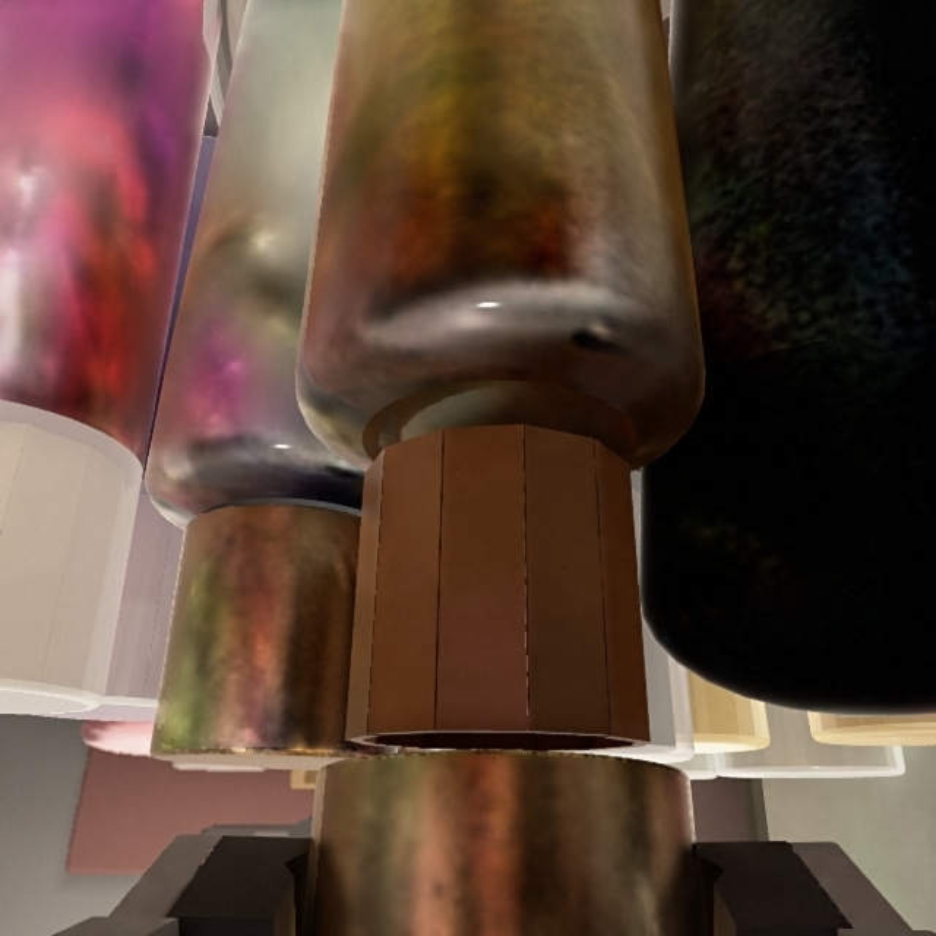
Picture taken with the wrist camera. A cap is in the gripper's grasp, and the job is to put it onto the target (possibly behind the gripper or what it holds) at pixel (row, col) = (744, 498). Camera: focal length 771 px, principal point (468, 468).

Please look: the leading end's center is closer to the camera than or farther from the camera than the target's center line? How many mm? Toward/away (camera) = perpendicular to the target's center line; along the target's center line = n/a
Can't tell exactly from this view: probably between 5.0 mm closer and 6.0 mm farther. A closer look or another angle would help.

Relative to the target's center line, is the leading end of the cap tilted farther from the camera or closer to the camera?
Farther

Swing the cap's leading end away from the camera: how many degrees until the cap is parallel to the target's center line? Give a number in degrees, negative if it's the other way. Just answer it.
-5
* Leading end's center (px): (501, 777)
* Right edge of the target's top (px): (650, 745)
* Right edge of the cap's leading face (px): (685, 779)
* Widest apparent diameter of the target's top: 302 px
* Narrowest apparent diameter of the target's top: 21 px
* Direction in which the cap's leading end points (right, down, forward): [0.02, -0.88, 0.48]
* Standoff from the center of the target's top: 3.5 mm
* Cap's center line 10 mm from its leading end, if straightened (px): (502, 880)
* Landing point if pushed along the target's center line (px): (501, 743)
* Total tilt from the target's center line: 5°
